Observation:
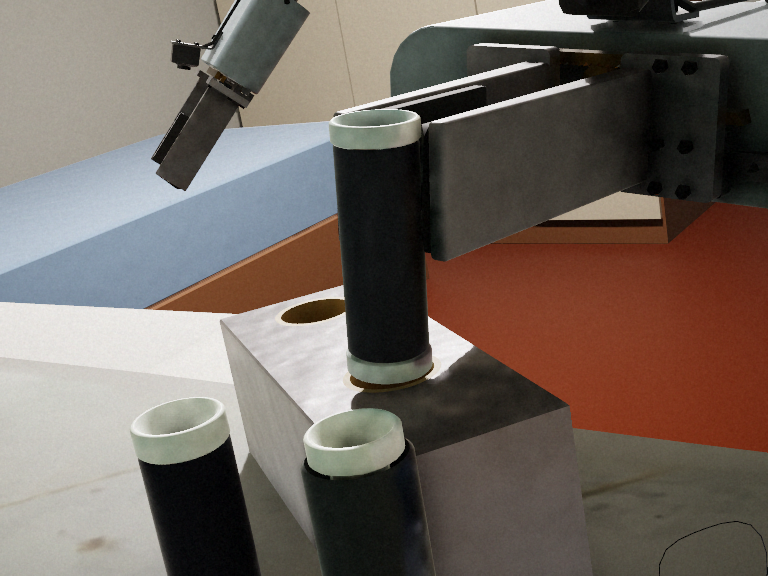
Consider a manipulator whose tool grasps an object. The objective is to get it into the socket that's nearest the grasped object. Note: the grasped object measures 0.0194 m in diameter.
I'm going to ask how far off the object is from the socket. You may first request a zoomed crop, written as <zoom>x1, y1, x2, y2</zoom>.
<zoom>170, 90, 570, 490</zoom>
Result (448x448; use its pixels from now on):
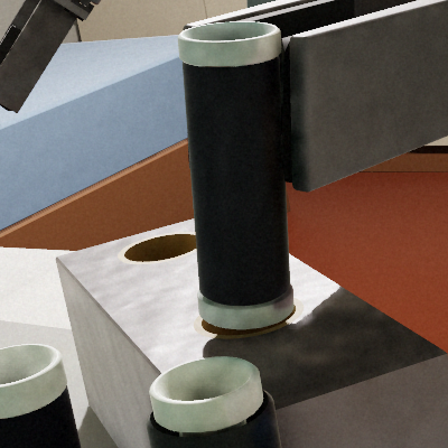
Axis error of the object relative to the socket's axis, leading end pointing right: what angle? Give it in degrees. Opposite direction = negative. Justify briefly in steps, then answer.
Leading end at [246, 310]
50 mm back along its center line: [231, 69]
If it were straight, that would be at [201, 69]
The difference has a component of 29.0 px right
At about 5.25 px/mm, that's 29.0 / 5.25 = 5.5 mm
Its rear end leans asin(5.5 / 50) = 6° that way, so its leading end points left
Answer: -6
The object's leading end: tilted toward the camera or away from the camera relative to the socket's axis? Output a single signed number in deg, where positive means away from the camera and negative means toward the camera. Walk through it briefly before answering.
If it were straight, the object would be seen about 69° from end-on
It's seen about 66° from end-on
Its rear end leans 69 - 66 = 3° toward the camera, so its leading end points away from the camera
Answer: 3
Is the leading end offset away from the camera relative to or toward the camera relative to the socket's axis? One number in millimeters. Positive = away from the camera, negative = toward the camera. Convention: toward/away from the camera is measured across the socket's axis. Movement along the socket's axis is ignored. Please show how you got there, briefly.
Leading end at [246, 310], socket at [248, 315]
Gap along the axis ≈ 4.4 mm
Pushed straight in, it lands at [250, 330]
Its miss has a component of 14.4 px toward the camera
Scale that way ≈ 1.77 px/mm
Offset = 14.4 / 1.77 = 8.1 mm
Answer: -8.1
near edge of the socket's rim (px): [251, 333]
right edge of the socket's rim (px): [295, 306]
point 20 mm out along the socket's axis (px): [231, 226]
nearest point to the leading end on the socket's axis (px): [244, 296]
